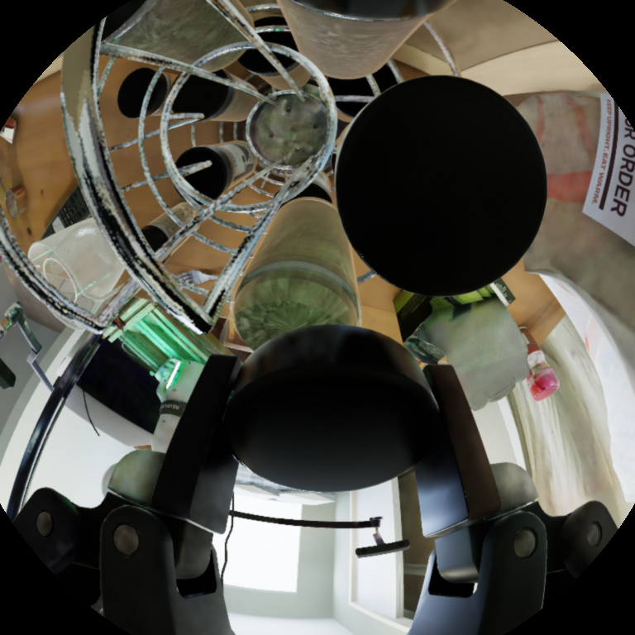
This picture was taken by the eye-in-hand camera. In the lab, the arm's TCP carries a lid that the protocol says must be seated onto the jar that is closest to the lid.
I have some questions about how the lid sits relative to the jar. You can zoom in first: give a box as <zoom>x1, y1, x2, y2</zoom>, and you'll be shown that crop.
<zoom>130, 180, 440, 490</zoom>
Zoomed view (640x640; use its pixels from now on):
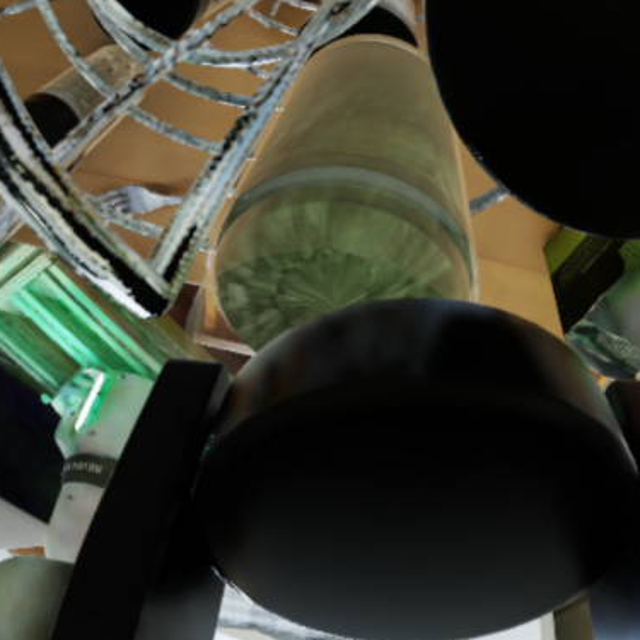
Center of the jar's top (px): (337, 307)
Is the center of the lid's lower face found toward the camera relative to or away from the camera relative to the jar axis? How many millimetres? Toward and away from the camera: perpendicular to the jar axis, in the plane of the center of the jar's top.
1.4 mm toward
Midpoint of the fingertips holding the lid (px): (415, 417)
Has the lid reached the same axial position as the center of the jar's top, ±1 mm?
No
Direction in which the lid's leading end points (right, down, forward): [0.02, -0.46, 0.89]
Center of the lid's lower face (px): (414, 470)
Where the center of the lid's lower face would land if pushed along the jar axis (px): (414, 306)
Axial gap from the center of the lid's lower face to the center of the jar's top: 26.9 mm
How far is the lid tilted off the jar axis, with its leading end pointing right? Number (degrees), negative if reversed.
0.0
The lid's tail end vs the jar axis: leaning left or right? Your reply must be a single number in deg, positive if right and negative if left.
0.0
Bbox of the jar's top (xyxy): [218, 201, 462, 384]
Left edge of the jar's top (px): (217, 297)
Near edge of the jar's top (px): (339, 201)
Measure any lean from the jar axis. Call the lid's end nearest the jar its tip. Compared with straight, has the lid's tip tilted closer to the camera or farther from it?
Farther from the camera.
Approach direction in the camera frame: [0.04, -0.66, 0.75]
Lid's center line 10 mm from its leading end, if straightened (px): (413, 552)
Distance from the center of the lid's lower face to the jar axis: 11.4 mm
